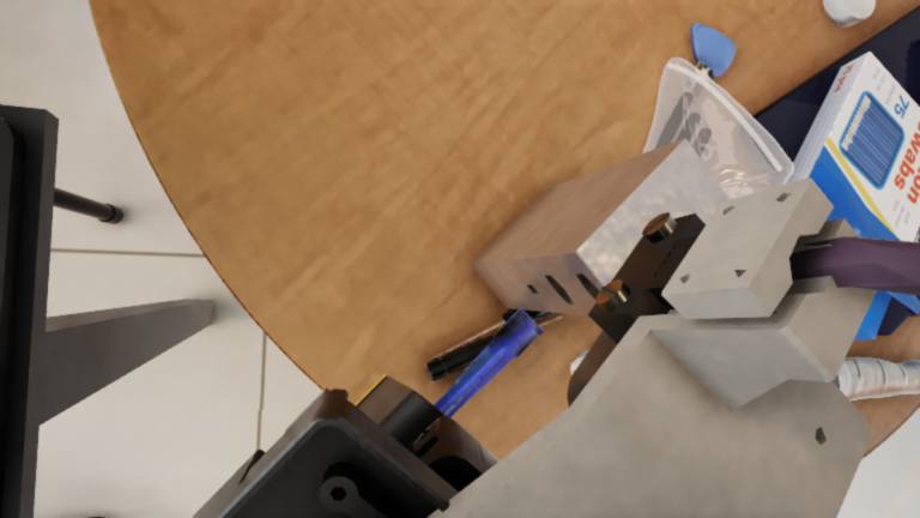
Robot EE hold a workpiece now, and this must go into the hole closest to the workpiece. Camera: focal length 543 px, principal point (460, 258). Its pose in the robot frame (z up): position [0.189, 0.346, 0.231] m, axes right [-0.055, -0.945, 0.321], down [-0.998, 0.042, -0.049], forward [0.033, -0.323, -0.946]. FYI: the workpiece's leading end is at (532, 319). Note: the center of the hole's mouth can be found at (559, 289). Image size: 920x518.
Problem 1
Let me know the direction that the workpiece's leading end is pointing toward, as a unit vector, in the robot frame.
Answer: [0.68, -0.68, 0.27]
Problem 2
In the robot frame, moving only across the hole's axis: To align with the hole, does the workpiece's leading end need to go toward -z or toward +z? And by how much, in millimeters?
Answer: +z, 1.7 mm
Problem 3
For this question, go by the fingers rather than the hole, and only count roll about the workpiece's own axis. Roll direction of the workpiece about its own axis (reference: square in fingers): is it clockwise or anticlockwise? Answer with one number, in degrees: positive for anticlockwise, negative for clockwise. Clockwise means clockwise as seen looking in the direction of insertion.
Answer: +1
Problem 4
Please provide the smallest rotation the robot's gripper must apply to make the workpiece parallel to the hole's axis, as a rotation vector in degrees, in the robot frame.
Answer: [12, 10, -5]
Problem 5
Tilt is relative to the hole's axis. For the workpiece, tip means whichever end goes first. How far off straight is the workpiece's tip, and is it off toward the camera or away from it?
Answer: 17°, toward the camera
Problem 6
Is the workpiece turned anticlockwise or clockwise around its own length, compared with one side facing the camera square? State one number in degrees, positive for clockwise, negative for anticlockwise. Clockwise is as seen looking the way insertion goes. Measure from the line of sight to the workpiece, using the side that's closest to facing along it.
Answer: +19
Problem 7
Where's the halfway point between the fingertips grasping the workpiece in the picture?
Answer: (422, 429)
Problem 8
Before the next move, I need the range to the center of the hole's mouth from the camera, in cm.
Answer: 19.2 cm
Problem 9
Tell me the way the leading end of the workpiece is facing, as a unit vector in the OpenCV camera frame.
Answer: [0.70, -0.72, -0.02]
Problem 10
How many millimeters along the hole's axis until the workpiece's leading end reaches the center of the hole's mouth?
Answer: 13.9 mm
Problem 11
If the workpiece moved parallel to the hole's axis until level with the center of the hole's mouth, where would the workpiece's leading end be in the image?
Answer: (558, 291)
